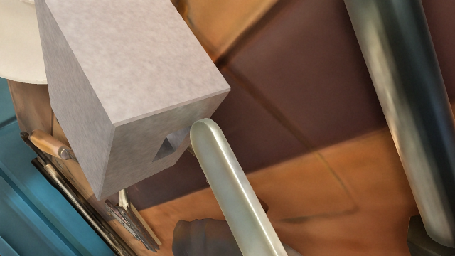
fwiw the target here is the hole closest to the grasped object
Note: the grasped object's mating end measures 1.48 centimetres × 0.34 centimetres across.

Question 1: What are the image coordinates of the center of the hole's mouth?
[171, 144]

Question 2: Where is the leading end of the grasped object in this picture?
[197, 121]

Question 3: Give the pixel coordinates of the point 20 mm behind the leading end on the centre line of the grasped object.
[229, 185]

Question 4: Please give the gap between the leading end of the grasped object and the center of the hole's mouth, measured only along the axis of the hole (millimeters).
0.7 mm

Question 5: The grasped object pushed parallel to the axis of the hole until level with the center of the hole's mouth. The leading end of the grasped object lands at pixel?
[196, 119]

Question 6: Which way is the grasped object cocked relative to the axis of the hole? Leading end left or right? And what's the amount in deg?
Right, 6°

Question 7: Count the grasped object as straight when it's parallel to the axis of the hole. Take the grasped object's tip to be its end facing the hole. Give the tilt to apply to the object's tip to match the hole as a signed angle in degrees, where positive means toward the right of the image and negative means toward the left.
-6°

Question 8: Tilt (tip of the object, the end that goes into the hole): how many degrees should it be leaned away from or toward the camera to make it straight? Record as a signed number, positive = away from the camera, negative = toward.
2°

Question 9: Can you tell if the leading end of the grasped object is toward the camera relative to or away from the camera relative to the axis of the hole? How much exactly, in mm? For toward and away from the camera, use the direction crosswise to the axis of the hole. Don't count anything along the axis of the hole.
Toward, 9.4 mm

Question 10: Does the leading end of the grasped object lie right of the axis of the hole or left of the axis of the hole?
Right

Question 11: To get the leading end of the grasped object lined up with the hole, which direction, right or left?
Left

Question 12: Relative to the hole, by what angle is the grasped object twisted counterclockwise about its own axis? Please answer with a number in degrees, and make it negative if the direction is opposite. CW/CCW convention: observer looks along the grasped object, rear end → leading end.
0

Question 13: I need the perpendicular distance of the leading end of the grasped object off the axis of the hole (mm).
13.9 mm
